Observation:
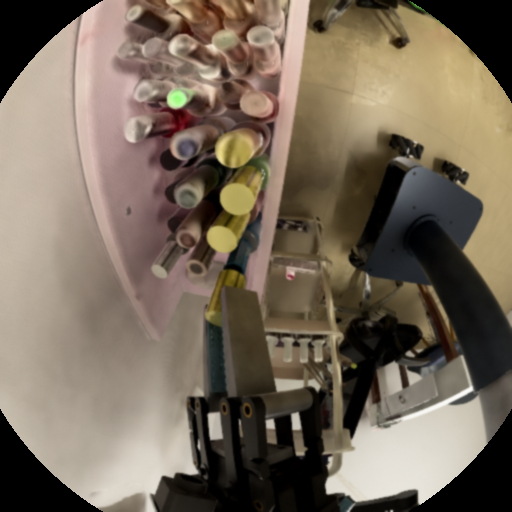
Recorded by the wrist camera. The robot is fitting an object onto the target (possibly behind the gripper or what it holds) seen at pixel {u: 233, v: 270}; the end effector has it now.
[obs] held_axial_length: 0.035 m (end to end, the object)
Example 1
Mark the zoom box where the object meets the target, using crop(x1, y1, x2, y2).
crop(170, 230, 280, 340)
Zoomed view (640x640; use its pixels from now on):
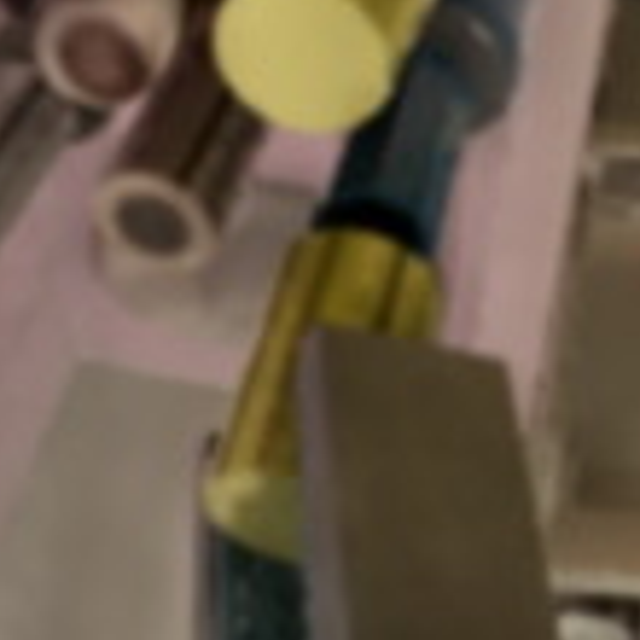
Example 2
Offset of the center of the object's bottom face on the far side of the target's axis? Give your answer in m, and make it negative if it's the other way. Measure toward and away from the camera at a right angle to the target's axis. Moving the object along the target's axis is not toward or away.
+0.0053
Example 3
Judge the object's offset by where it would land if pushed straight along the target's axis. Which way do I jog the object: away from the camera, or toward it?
toward
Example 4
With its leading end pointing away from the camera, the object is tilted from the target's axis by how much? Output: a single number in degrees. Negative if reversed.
-3
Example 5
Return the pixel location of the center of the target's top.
[372, 237]
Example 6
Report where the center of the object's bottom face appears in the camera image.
[359, 285]
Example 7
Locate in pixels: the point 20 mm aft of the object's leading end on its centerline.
[323, 413]
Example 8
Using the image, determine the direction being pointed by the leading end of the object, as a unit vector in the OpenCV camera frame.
[0.13, -0.66, 0.73]
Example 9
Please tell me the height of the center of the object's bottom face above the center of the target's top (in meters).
0.0037
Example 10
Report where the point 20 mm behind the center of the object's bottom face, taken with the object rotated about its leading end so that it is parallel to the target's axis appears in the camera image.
[322, 407]
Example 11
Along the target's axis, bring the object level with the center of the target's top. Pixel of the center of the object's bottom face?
[365, 265]
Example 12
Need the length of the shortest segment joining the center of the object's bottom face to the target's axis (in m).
0.0053
